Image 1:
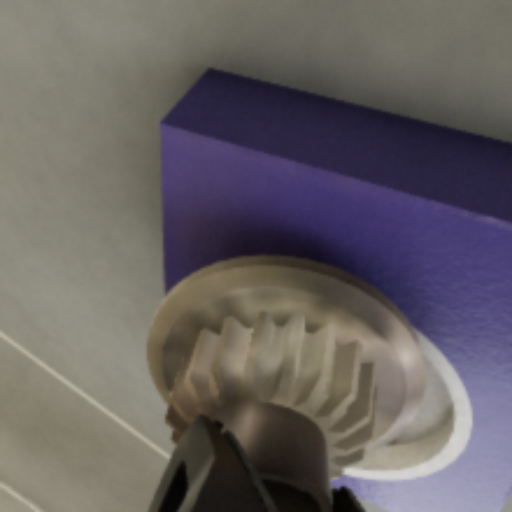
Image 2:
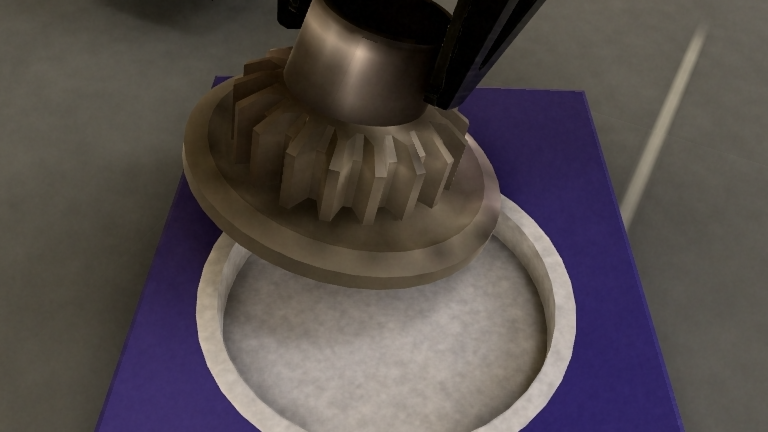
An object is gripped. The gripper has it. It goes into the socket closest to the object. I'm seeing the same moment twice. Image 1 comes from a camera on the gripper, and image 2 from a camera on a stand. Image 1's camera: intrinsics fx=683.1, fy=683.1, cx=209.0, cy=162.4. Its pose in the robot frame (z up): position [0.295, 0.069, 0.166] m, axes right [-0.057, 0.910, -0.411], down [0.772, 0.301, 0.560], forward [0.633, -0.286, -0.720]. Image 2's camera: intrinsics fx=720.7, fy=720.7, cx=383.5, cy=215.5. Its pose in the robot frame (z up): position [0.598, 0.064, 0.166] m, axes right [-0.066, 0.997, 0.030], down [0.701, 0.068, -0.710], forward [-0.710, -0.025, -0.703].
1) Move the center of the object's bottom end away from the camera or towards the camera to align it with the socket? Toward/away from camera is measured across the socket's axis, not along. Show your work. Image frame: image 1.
Image 1: leading end at [282, 359], socket at [324, 388]
Image 2: leading end at [343, 173], socket at [387, 285]
Let g be the gap along the axis, d the offset away from image 1's camera, and s the offset to the right in image 1
s ≈ -14.6 mm
In image 1 it looks -2.6 mm out along the axis: 0.82 g + 0.57 d + 0.02 s = -2.6
In image 2 it looks 27.4 mm out along the axis: 0.64 g - 0.76 d - 0.08 s = 27.4
Solving: g = 13.4 mm, d = -23.3 mm
So: away

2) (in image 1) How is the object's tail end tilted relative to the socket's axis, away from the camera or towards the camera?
towards

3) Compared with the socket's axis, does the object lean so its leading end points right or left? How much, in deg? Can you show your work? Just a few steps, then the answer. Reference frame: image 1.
Leading end at [282, 359]
30 mm back along its center line: [270, 451]
If it were straight, that would be at [243, 448]
The difference has a component of 26.1 px right
At about 4.01 px/mm, that's 26.1 / 4.01 = 6.5 mm
Its tail end leans asin(6.5 / 30) = 13° that way, so its leading end points left
So: left, 13°

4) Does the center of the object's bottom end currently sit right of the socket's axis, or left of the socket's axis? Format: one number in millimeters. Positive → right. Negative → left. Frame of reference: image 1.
-14.6
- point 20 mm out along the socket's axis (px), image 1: [305, 441]
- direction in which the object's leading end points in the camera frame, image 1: [0.19, -0.54, 0.82]
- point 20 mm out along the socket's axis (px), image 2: [390, 227]
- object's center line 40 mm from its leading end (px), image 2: [385, 29]
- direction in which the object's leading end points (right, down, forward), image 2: [-0.26, 0.74, 0.62]
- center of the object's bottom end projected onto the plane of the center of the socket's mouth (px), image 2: [344, 211]
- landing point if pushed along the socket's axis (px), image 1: [296, 326]

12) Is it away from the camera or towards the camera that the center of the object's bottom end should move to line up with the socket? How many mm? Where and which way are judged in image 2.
towards, 25.2 mm

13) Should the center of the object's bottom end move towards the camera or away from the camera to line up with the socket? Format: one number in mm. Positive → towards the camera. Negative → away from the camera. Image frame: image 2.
25.2
